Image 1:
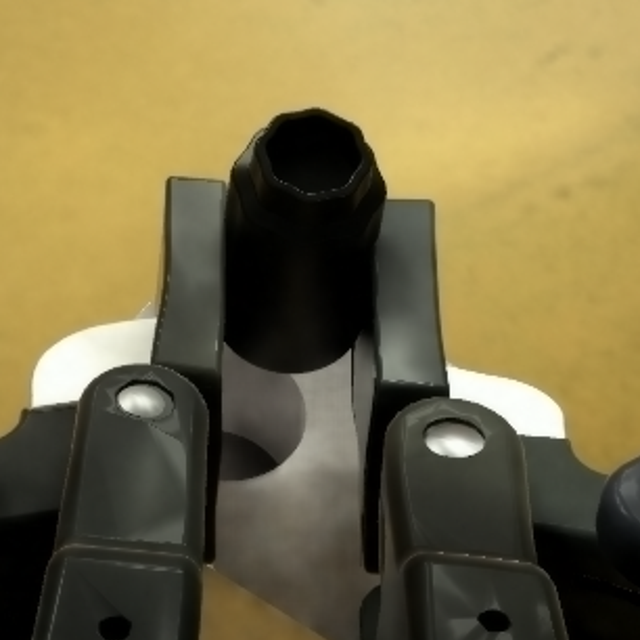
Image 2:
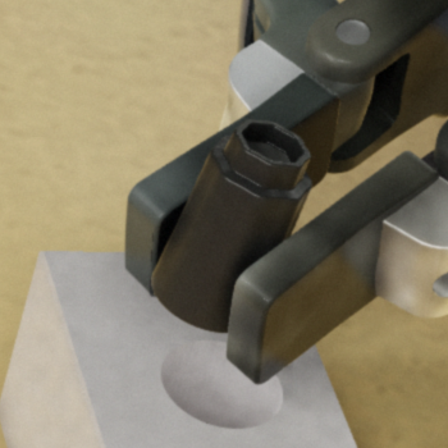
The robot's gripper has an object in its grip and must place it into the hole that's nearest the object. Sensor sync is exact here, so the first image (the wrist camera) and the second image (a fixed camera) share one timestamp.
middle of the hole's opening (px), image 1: (223, 410)
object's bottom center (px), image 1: (287, 308)
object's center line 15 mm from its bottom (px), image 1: (300, 233)
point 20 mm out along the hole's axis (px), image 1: (238, 300)
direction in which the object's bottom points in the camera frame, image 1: [-0.07, 0.58, 0.81]
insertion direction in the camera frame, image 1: [-0.09, 0.68, 0.73]
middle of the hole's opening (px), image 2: (222, 383)
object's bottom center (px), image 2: (203, 297)
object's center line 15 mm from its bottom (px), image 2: (238, 219)
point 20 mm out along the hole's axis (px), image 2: (254, 288)
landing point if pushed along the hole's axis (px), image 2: (180, 369)
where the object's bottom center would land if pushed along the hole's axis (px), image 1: (273, 390)
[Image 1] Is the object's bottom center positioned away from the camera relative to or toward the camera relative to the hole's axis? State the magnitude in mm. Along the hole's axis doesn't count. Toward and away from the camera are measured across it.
away, 4.0 mm
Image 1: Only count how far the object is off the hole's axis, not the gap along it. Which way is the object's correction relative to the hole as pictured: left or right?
Left
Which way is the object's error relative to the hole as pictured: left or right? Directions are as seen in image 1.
Right
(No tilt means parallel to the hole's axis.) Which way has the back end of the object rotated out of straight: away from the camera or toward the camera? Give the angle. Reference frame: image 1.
Toward the camera, 8°
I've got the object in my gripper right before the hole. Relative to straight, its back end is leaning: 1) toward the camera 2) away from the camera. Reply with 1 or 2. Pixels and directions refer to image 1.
1
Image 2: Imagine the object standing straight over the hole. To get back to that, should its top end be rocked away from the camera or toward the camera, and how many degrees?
Toward the camera, 6 degrees.
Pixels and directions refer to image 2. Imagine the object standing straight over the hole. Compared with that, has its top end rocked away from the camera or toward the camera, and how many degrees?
Away from the camera, 6 degrees.
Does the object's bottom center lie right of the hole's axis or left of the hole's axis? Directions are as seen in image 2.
left
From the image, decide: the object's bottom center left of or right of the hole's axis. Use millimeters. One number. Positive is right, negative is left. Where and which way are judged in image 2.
-6.8
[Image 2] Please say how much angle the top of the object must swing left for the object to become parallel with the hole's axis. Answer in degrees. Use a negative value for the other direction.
5
